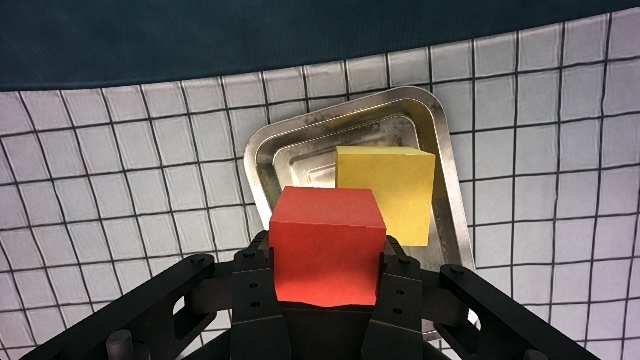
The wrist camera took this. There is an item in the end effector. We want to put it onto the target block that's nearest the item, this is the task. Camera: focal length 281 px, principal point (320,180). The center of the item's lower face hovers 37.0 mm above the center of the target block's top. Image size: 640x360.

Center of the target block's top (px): (384,201)
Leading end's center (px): (326,225)
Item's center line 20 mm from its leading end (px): (326,242)
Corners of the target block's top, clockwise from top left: (337,153), (436,154), (427,246), (335,244)
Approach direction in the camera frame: [0.03, -0.20, 0.98]
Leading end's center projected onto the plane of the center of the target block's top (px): (327,207)
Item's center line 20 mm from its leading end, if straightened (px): (326,238)

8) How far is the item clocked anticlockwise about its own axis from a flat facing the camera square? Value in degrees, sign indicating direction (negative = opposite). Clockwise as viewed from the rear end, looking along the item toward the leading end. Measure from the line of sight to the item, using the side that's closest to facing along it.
-0.8

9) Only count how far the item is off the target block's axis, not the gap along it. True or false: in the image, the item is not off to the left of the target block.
False

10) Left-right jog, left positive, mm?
-41 mm

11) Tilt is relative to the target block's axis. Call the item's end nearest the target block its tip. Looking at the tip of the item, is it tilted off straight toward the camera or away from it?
Toward

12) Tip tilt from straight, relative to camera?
6.1° toward the camera.
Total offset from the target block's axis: 42 mm
